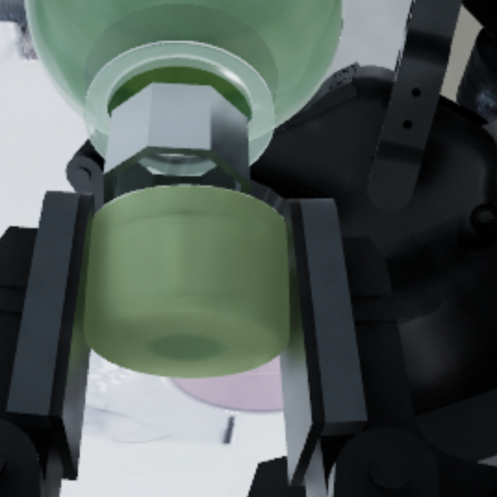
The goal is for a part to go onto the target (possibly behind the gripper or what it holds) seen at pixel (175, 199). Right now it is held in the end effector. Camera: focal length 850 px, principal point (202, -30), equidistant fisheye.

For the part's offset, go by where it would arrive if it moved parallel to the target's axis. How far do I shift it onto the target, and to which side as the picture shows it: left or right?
2.2 mm to the left
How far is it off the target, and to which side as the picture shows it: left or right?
2.2 mm to the right
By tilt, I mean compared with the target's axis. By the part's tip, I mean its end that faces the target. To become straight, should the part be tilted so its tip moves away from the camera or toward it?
It should be tilted so its tip moves away from the camera.
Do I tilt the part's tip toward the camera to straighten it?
No.
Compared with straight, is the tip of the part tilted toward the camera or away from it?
The tip is tilted 12° toward the camera.
